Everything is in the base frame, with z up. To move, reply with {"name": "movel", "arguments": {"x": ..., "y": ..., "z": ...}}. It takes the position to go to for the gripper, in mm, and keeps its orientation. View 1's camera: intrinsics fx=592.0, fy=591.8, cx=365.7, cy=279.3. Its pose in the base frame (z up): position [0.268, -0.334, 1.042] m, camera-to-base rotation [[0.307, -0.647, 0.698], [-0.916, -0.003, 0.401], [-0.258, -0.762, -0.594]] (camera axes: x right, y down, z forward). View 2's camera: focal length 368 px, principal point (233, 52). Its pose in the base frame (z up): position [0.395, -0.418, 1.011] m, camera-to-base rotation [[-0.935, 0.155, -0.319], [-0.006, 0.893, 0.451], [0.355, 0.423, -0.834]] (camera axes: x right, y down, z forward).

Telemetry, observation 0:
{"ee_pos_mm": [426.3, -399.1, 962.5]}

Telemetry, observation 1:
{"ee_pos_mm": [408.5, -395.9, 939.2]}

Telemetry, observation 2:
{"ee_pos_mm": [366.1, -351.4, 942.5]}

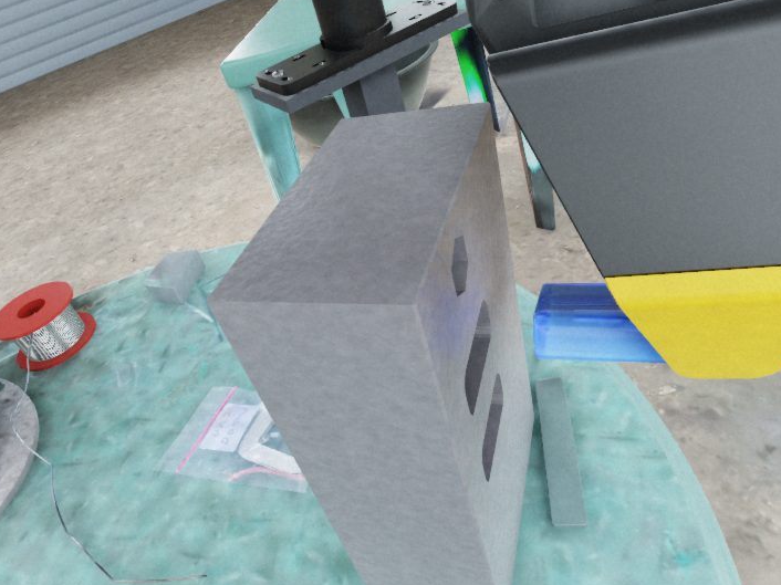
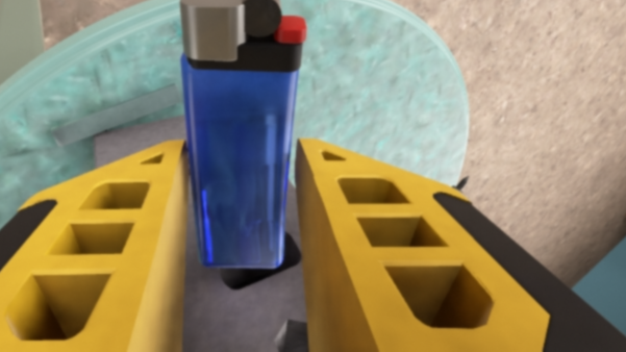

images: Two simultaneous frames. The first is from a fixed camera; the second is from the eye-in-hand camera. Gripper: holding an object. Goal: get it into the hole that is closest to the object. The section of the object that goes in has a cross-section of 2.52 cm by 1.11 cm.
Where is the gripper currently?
[366.1, -351.4, 942.5]
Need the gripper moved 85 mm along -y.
{"name": "movel", "arguments": {"x": 366.1, "y": -436.4, "z": 942.5}}
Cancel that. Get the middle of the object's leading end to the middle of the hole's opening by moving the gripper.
{"name": "movel", "arguments": {"x": 357.8, "y": -338.8, "z": 939.0}}
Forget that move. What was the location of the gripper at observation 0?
[426.3, -399.1, 962.5]
